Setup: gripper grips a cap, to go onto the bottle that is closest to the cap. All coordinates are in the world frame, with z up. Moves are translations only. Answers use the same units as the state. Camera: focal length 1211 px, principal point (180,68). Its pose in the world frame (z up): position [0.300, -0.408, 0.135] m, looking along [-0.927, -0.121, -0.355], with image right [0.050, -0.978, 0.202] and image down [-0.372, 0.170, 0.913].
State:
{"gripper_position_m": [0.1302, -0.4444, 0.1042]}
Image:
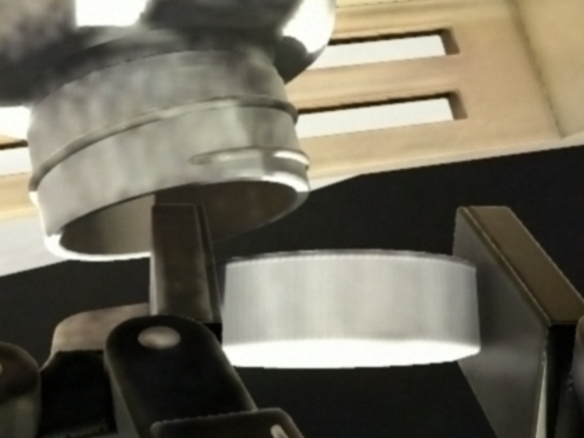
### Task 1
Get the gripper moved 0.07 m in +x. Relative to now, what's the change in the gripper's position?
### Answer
[0.0700, 0.0000, 0.0000]
